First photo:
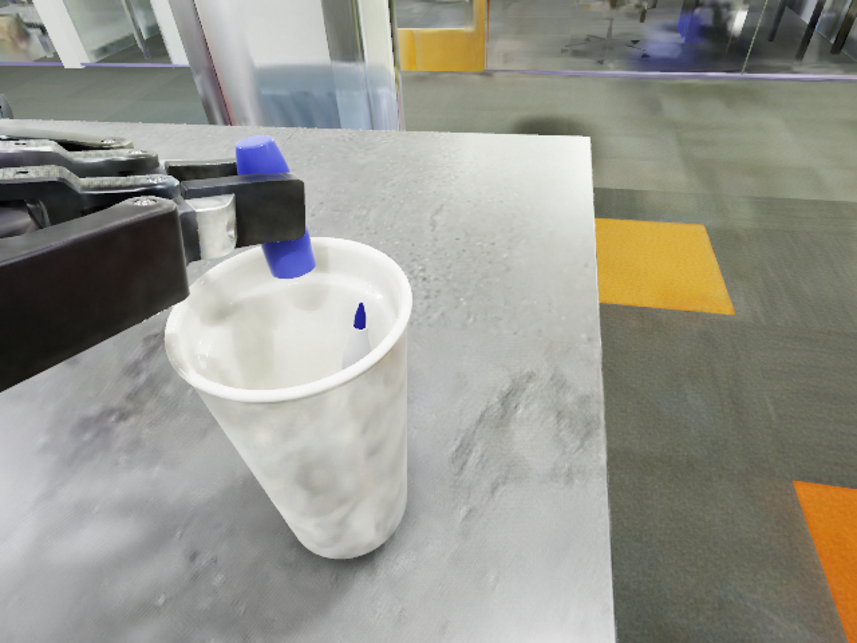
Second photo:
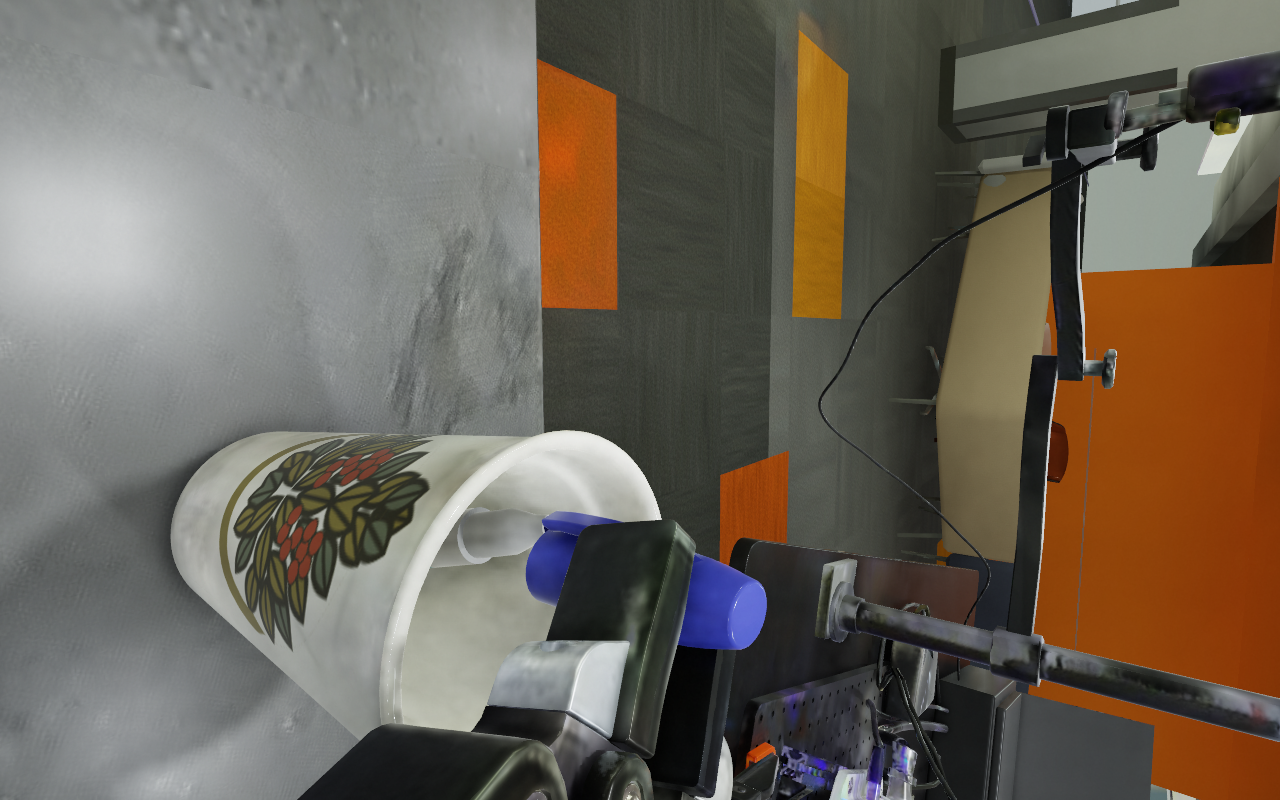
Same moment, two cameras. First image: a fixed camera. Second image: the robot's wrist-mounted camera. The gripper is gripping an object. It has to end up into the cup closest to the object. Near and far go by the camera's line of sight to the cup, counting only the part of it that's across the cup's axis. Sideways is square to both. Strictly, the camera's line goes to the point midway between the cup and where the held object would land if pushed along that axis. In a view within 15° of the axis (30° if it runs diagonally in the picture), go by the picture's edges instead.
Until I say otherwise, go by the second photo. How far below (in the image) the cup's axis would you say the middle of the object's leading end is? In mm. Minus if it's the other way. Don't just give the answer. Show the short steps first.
Leading end at (556, 563), cup at (560, 622)
Gap along the axis ≈ 3.7 mm
Pushed straight in, it lands at (544, 560)
Its miss has a component of 54.5 px toward the top of the picture
Scale that way ≈ 4.52 px/mm
Offset = 54.5 / 4.52 = 12.1 mm
Answer: -12.1

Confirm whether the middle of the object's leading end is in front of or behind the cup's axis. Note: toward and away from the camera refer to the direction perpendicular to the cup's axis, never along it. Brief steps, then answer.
The second photo: leading end at (556, 563), cup at (560, 622)
The first photo: leading end at (293, 267), cup at (290, 302)
Let g be the gap along the axis, d the offset away from the second photo's camera, and s the offset downward in the second photo
s ≈ -12.1 mm
In the second photo it looks -5.4 mm out along the axis: 0.77 g + 0.63 d + 0.03 s = -5.4
In the first photo it looks 13.0 mm out along the axis: 0.79 g - 0.54 d - 0.28 s = 13.0
Solving: g = 3.7 mm, d = -12.5 mm
Answer: In front

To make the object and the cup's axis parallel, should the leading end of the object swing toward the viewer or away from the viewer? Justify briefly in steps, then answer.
If it were straight, the object would be seen about 49° from end-on
It's seen about 44° from end-on
Its tail end leans 49 - 44 = 5° toward the viewer, so its leading end points away from the viewer
Answer: Toward

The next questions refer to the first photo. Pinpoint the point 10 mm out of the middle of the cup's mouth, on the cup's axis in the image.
(284, 281)

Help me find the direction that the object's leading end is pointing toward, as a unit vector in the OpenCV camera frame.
[0.10, 0.77, 0.63]

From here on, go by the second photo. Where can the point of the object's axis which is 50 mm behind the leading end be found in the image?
(749, 616)

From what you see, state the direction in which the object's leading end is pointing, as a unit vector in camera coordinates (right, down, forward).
[-0.76, -0.02, 0.65]

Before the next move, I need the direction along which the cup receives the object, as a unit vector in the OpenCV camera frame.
[-0.80, -0.06, 0.60]

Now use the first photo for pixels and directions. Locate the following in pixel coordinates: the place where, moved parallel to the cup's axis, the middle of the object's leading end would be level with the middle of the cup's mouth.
(295, 274)
